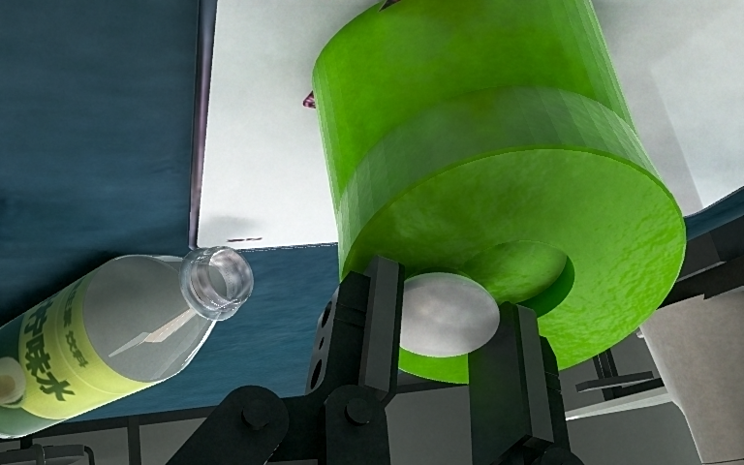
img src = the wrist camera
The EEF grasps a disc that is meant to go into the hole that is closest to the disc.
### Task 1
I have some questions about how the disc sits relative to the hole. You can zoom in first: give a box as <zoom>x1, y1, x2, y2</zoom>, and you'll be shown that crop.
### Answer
<zoom>260, 25, 700, 465</zoom>
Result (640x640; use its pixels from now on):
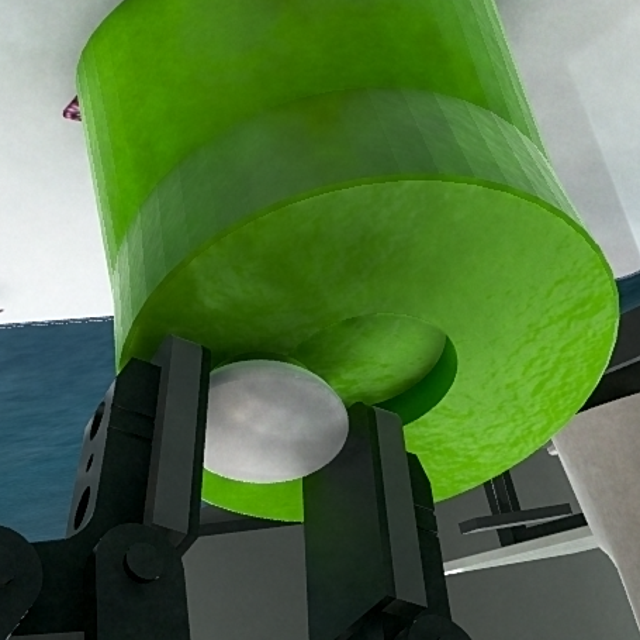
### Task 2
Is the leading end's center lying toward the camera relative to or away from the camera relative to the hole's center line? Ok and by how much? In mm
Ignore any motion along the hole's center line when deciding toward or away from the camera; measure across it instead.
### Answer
toward, 5.4 mm
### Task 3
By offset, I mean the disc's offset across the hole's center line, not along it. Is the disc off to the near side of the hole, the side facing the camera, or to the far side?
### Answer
near
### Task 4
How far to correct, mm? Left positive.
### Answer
-17.9 mm
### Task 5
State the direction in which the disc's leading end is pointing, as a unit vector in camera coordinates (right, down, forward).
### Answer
[0.07, -0.68, 0.73]
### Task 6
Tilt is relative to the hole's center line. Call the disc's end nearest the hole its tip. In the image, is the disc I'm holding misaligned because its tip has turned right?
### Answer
Yes
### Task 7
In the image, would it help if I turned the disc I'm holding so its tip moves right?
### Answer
No
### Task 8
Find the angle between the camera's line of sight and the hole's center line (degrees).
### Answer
50°
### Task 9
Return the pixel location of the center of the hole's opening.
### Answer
(366, 379)
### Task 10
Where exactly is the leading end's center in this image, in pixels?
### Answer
(261, 390)
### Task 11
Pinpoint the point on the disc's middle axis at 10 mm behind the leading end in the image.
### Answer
(261, 436)
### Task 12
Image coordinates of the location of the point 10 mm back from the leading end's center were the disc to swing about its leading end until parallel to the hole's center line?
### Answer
(269, 436)
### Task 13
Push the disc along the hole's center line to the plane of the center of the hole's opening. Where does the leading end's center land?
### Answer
(259, 382)
